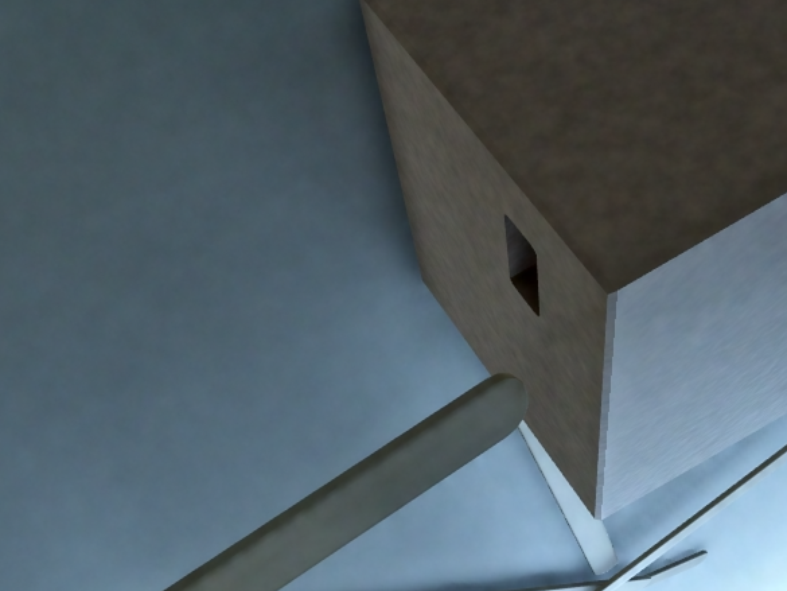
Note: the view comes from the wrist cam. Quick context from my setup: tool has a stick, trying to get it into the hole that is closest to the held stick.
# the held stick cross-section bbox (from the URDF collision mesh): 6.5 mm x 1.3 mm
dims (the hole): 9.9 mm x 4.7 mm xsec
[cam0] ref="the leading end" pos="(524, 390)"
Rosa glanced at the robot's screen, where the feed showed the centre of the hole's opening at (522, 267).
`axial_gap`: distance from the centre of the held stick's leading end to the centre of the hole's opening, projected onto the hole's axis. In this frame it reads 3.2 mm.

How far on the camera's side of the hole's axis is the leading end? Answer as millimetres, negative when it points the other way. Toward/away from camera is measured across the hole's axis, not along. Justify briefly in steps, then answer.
Leading end at (524, 390), hole at (522, 267)
Gap along the axis ≈ 3.2 mm
Pushed straight in, it lands at (555, 371)
Its miss has a component of 22.9 px further from the camera
Scale that way ≈ 3.16 px/mm
Offset = 22.9 / 3.16 = 7.2 mm
=> -7.2
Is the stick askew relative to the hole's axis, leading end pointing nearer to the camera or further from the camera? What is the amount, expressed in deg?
further, 11°
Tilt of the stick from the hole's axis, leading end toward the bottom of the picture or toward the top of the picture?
up
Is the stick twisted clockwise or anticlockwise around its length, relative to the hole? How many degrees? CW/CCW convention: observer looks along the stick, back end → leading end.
anticlockwise, 21°
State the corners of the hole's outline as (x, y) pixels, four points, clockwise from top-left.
(503, 210), (536, 251), (539, 319), (510, 281)
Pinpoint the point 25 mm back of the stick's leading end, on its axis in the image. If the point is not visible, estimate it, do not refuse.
(289, 545)
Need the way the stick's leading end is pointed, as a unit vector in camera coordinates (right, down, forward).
[0.82, -0.54, 0.18]
